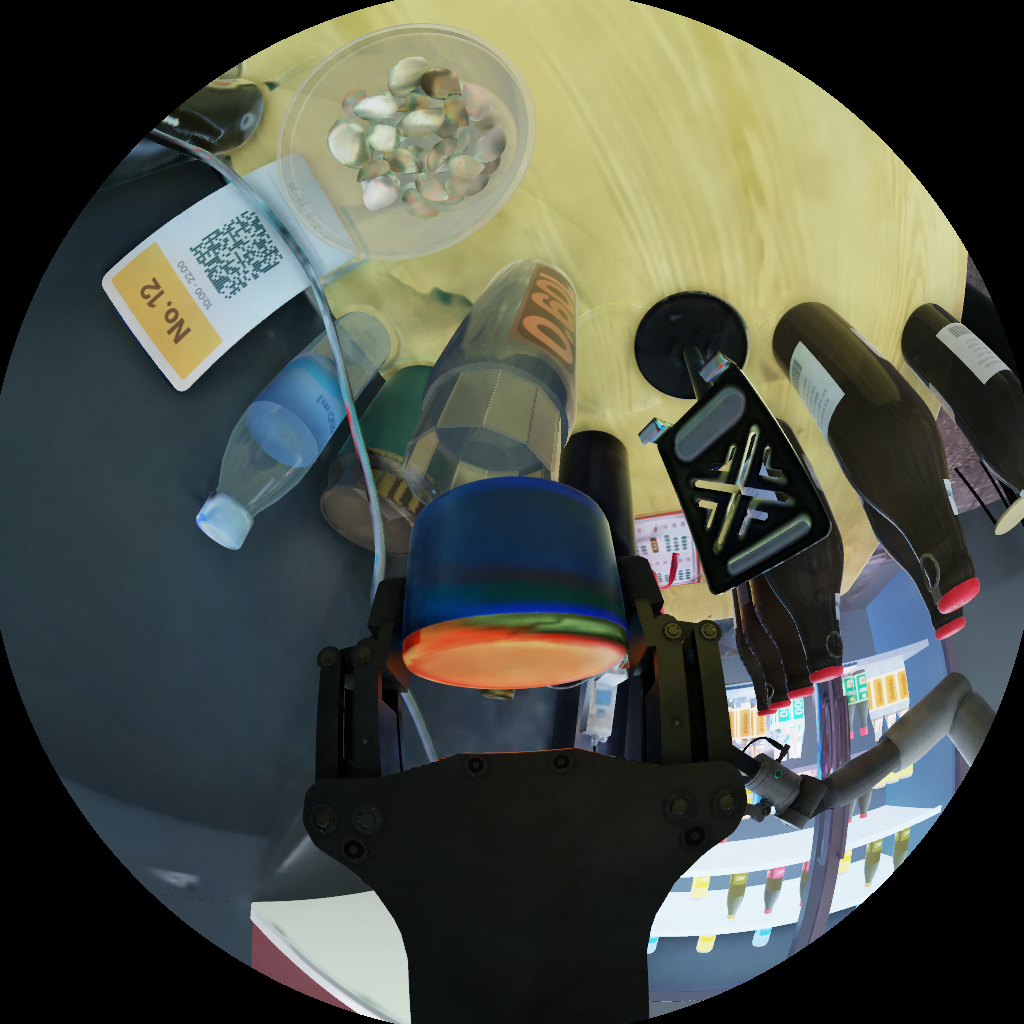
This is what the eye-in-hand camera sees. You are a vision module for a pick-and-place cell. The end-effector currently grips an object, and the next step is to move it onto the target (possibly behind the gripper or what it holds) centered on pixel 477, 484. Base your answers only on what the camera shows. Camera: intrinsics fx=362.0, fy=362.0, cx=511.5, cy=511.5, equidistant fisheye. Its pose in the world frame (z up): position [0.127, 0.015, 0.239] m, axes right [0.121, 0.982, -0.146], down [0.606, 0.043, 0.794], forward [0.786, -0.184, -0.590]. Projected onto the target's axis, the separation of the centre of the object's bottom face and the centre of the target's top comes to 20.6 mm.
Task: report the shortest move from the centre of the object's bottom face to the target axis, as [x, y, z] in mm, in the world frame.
[-4.5, -14.5, 0.0]

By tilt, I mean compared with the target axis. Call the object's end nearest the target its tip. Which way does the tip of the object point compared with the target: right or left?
Left

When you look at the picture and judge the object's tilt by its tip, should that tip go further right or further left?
The tip should go further right.

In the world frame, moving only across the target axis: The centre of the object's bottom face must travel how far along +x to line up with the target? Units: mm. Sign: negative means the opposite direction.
-4.5

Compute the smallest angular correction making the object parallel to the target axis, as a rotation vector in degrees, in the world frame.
[11, 0, 0]

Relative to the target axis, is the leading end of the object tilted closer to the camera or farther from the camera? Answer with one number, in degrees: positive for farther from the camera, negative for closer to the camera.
+3

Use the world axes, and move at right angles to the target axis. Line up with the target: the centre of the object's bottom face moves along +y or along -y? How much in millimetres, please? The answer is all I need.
-y, 14.5 mm

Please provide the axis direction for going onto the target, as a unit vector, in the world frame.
[0.00, 0.00, -1.00]
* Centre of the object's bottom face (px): (510,544)
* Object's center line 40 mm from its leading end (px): (516,668)
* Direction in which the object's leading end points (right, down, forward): [-0.04, -0.79, 0.62]
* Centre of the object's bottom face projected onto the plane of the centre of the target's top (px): (519,494)
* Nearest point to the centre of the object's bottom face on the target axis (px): (463,533)
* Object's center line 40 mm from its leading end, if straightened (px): (488,667)
